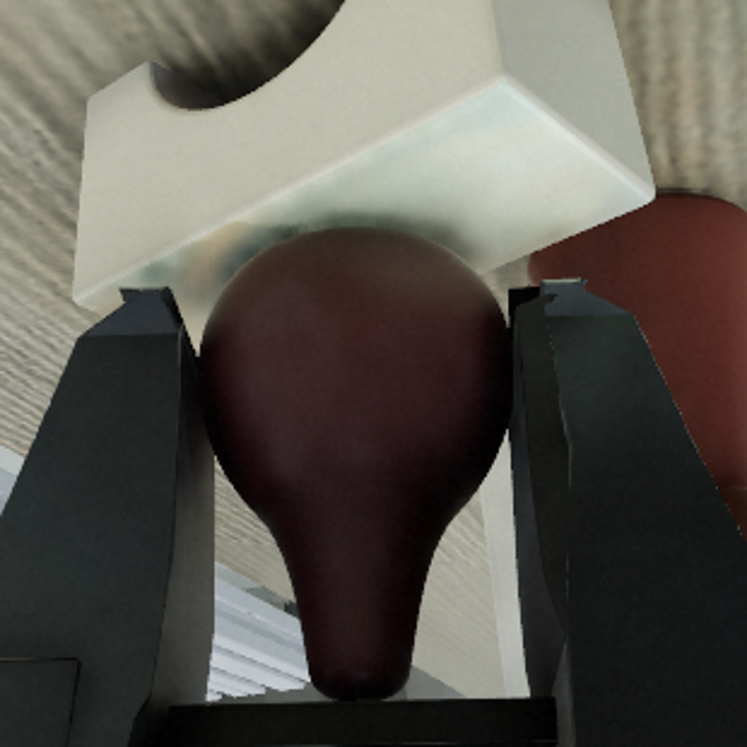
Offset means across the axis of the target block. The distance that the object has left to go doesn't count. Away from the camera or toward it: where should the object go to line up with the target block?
Toward it
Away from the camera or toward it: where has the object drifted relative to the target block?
Away from it
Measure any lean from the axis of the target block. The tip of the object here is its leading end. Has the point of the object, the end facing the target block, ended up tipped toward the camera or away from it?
Away from it
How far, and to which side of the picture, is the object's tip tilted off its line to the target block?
3° to the right
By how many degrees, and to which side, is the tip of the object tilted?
3° to the right
